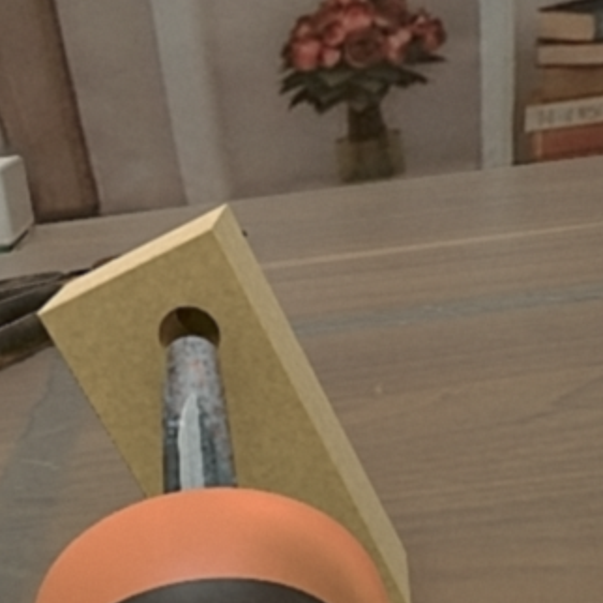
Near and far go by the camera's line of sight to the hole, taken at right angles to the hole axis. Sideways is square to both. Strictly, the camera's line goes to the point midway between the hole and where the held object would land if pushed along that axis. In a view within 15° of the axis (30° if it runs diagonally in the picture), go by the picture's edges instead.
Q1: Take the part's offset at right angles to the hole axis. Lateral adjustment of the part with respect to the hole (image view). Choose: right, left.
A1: Left
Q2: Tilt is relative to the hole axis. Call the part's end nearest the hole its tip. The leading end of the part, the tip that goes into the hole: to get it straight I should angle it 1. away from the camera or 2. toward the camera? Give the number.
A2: 1
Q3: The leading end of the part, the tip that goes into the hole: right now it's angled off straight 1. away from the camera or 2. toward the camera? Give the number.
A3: 2
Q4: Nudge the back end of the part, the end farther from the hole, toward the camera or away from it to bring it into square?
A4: Toward the camera
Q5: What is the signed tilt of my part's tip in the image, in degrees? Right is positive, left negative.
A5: -14°
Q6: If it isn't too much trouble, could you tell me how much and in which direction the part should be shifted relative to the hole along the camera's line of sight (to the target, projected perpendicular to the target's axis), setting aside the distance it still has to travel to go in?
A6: 3 mm away from the camera
